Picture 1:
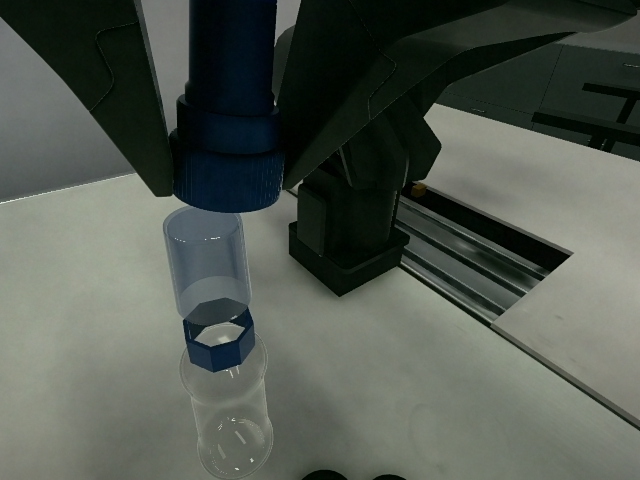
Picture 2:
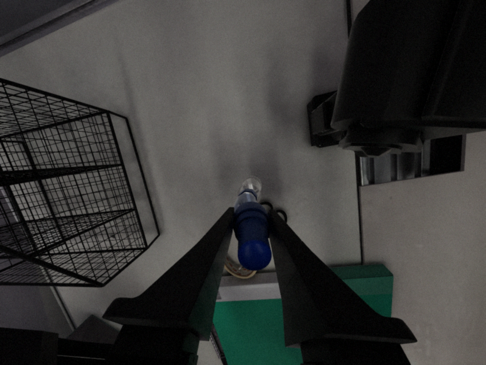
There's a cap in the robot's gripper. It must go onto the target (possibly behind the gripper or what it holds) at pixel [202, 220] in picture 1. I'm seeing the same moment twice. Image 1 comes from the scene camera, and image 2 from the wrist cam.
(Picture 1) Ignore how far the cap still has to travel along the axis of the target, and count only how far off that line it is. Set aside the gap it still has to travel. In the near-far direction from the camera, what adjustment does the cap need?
Move it nearer the camera.
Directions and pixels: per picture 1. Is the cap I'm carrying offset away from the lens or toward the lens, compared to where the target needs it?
It's offset away from the lens.
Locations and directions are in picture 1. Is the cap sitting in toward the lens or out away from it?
out
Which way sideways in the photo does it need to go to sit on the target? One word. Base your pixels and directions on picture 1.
left
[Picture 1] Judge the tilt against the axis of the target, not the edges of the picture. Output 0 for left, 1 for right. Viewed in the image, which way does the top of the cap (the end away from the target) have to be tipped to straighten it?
0
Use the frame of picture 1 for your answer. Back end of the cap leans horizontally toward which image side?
Right
